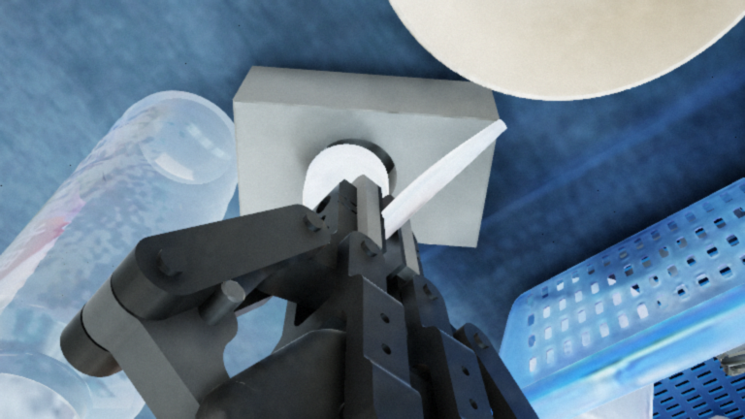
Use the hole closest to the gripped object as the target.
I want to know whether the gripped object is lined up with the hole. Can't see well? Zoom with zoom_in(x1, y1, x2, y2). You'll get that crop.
zoom_in(270, 90, 430, 250)
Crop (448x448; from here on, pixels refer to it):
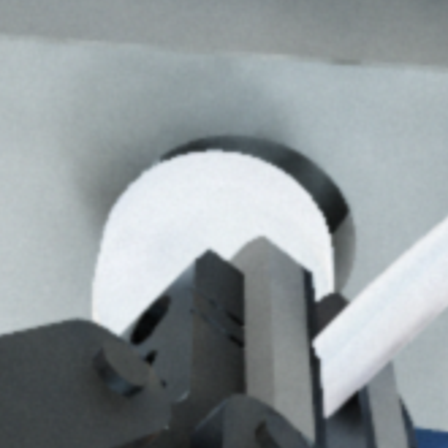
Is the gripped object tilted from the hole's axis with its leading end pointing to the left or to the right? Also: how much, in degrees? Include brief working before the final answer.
Leading end at (217, 250)
10 mm back along its center line: (214, 286)
If it were straight, that would be at (211, 289)
The difference has a component of 3.3 px to the right
At about 7.68 px/mm, that's 3.3 / 7.68 = 0.4 mm
Its rear end leans asin(0.4 / 10) = 2° that way, so its leading end points to the left
So: 2° left
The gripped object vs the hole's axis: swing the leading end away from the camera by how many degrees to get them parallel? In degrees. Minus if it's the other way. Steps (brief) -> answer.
If it were straight, the gripped object would be seen about 31° from end-on
It's seen about 28° from end-on
Its rear end leans 31 - 28 = 3° nearer to the camera, so its leading end points further from the camera
So: -3
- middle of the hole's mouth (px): (237, 242)
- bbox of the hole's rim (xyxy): [118, 135, 356, 341]
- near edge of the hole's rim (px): (253, 136)
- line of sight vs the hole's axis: 30°
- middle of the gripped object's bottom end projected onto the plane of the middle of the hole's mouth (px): (218, 242)
